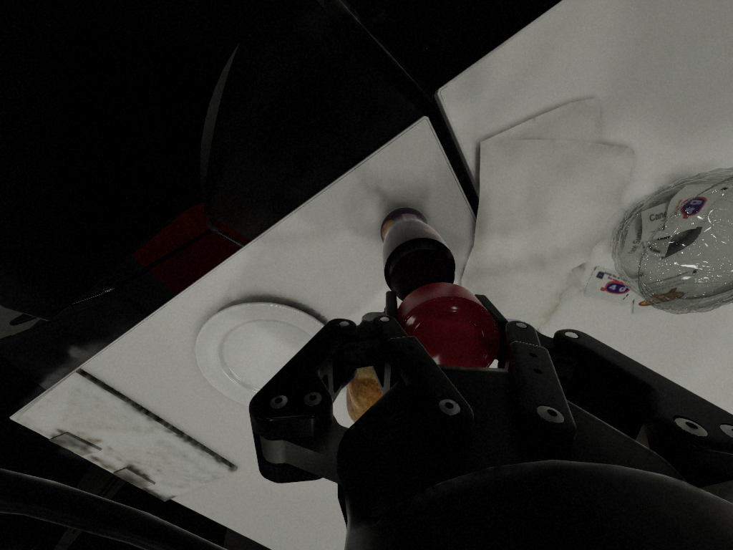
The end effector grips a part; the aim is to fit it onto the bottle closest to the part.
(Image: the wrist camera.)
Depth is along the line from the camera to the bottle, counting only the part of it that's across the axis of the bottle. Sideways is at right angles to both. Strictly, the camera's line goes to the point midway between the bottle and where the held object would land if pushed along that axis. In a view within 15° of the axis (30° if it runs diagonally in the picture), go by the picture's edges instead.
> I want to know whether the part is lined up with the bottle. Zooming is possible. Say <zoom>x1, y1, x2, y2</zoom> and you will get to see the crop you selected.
<zoom>310, 200, 510, 400</zoom>
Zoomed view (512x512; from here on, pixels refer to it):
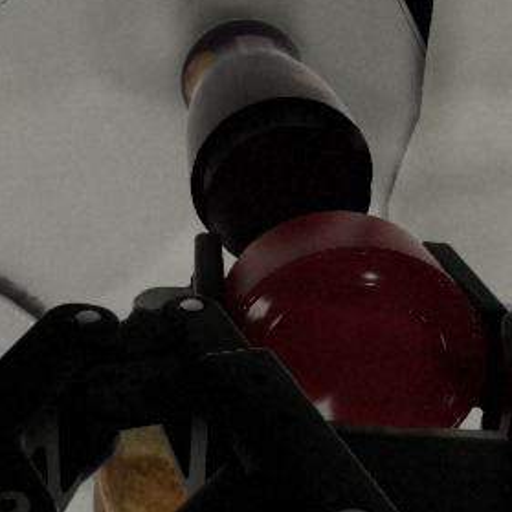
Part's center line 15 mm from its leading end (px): [344, 352]
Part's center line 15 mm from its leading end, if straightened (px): [348, 362]
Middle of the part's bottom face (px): [330, 316]
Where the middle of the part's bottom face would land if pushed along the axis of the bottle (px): [301, 239]
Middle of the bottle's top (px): [288, 202]

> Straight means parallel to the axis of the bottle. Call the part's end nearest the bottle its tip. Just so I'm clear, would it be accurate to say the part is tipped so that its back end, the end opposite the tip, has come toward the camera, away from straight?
Yes

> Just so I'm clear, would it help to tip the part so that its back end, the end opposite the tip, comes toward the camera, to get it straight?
No
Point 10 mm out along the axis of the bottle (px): [295, 221]
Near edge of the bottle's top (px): [261, 131]

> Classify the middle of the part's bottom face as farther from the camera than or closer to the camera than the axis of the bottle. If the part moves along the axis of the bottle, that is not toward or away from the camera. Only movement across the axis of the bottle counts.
Farther

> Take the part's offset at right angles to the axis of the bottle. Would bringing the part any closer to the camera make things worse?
No
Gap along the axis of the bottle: 33 mm
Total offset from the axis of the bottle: 12 mm
